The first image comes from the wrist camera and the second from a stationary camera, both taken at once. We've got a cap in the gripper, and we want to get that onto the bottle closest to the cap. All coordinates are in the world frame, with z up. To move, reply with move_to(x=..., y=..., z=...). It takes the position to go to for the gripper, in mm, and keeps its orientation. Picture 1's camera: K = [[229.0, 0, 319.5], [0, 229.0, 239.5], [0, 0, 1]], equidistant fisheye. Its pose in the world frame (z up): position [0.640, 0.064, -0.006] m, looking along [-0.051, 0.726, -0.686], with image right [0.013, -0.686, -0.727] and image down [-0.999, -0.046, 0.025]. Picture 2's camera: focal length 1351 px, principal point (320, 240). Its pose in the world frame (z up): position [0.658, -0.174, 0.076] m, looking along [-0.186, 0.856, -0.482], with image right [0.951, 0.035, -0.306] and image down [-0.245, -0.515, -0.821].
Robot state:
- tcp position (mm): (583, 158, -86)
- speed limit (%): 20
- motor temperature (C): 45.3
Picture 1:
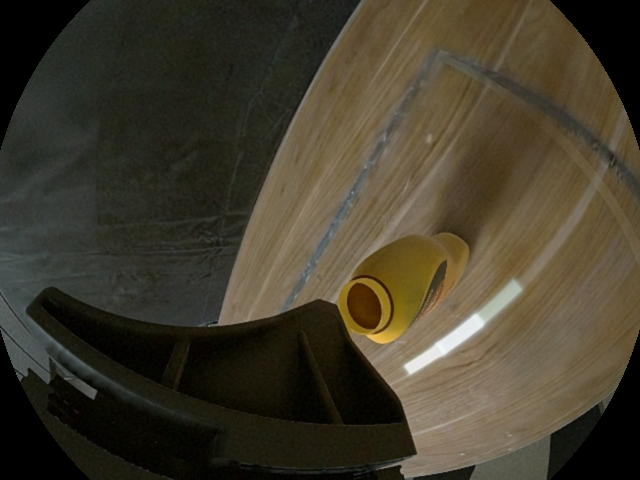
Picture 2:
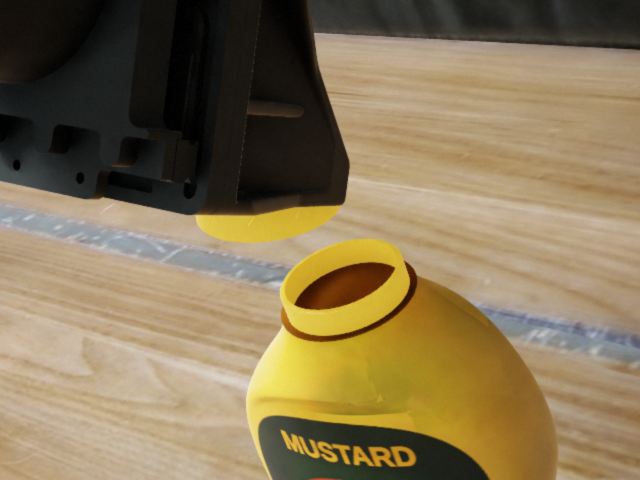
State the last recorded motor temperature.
45.3 C
